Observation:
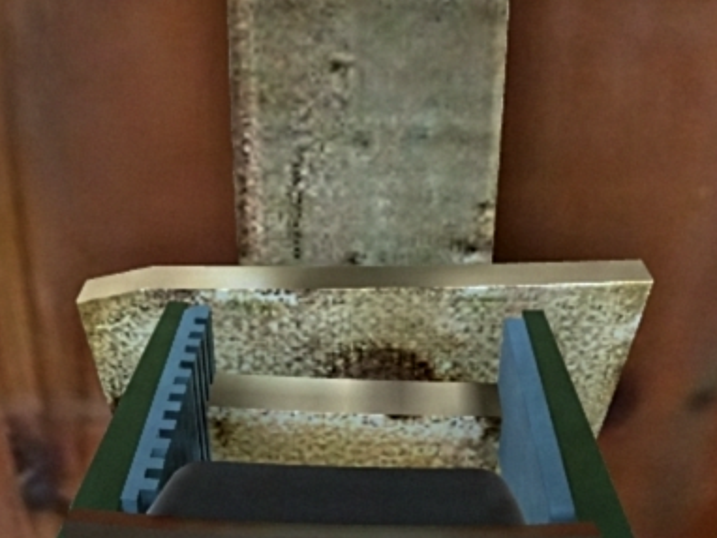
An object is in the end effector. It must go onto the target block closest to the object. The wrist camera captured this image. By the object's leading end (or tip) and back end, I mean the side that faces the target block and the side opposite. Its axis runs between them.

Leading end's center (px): [352, 414]
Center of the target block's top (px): [365, 400]
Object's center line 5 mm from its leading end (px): [352, 434]
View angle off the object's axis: 42.9°
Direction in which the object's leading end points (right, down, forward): [-0.02, -0.45, 0.90]
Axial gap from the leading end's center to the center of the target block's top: 15 mm
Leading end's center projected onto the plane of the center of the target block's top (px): [352, 365]
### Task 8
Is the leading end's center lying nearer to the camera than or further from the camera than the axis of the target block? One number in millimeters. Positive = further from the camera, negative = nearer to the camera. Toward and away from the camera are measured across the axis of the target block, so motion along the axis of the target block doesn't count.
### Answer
-8
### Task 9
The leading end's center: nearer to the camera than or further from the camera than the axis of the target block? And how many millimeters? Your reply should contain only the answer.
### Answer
Nearer, 8 mm
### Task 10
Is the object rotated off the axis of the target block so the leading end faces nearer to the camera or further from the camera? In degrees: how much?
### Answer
Nearer, 5.3°
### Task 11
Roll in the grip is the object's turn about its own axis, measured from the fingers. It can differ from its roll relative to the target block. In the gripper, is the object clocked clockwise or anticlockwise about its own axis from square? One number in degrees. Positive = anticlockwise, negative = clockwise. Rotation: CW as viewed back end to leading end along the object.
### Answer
-1.3
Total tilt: 5.4°
